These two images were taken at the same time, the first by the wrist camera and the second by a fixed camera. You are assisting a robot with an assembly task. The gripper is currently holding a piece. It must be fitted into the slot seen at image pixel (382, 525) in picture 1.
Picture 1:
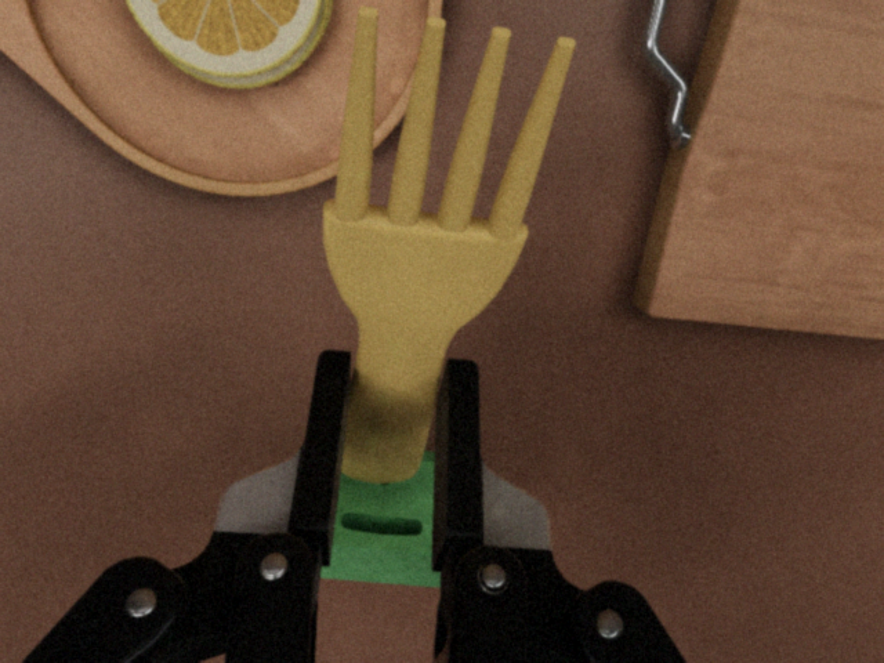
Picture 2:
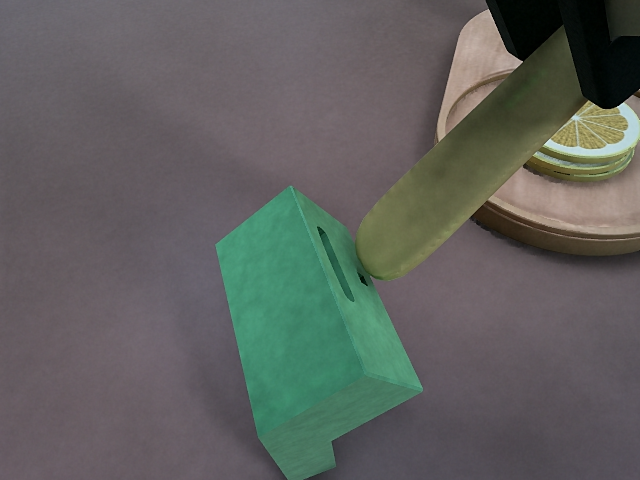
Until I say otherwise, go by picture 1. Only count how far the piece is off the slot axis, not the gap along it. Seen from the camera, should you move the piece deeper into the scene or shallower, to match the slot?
Shallower
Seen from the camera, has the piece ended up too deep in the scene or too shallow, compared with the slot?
Too deep
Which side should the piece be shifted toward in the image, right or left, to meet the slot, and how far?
Right, 6.8 mm
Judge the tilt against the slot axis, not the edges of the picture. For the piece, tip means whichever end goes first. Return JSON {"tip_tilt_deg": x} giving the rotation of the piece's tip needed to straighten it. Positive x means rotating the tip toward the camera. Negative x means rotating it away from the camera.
{"tip_tilt_deg": 11}
